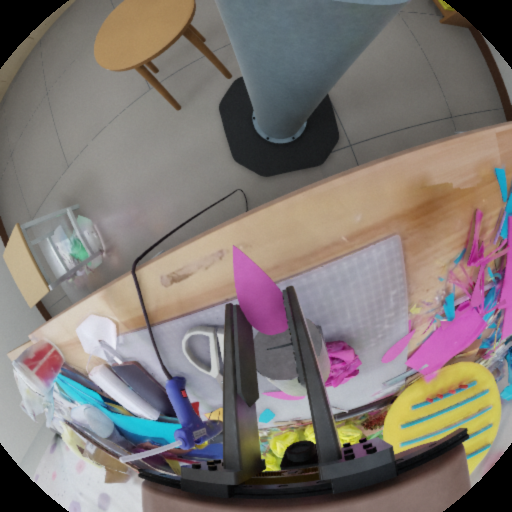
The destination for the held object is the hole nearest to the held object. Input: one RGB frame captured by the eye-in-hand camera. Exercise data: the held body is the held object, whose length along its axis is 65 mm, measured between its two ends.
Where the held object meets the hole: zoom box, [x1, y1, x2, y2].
[210, 210, 380, 380]
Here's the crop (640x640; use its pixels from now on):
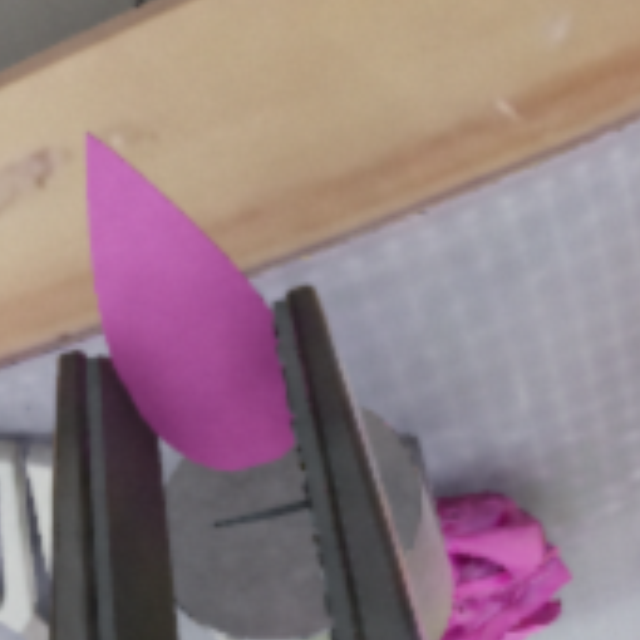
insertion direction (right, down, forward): [0.38, 0.72, 0.58]
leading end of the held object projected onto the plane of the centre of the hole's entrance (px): (291, 516)
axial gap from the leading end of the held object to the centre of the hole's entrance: 22.0 mm
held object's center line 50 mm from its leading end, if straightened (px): (130, 276)
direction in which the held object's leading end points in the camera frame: [0.38, 0.83, 0.40]
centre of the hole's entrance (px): (281, 510)
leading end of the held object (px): (255, 464)

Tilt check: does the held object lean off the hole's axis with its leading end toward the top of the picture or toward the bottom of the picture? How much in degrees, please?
down, 12°
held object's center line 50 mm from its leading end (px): (134, 225)
